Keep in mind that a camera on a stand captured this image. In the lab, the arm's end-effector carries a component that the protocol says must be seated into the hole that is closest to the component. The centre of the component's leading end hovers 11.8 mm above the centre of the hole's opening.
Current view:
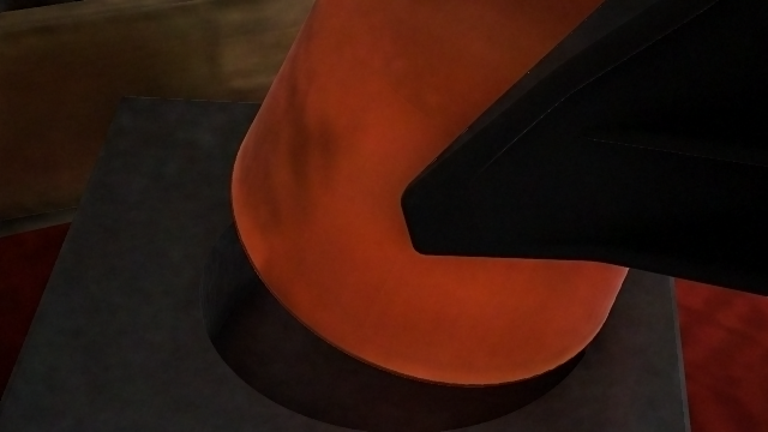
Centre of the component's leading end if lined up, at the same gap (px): [400, 235]
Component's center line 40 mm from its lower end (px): [498, 62]
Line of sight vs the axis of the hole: 48°

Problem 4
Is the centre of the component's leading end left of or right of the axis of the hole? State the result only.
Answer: Right

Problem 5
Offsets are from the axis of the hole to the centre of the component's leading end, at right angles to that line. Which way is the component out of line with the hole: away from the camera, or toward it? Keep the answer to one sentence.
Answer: It is out of line away from the camera.
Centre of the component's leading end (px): [427, 220]
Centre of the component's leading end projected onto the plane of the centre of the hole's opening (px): [426, 268]

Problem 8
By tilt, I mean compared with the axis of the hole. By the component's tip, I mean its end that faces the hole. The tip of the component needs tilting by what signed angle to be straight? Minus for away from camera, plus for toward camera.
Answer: +9°

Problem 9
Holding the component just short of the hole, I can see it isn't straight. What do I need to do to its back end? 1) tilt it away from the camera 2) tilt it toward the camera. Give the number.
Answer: 1
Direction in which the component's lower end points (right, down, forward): [-0.27, 0.64, 0.72]
